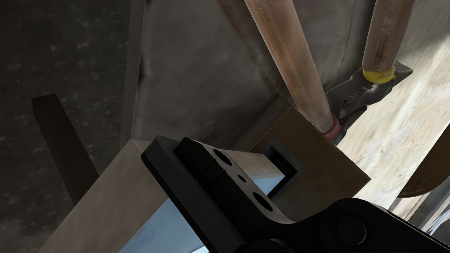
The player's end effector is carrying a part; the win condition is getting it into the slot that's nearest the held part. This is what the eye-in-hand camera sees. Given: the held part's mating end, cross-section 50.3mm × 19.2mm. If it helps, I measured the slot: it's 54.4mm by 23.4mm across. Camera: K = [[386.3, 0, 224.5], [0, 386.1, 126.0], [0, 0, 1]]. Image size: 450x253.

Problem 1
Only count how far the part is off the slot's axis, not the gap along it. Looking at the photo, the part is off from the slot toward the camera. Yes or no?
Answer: No
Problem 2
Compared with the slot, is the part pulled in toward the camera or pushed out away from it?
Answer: Pushed out
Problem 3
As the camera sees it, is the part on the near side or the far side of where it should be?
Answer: the far side
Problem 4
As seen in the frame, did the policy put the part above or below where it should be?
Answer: Below
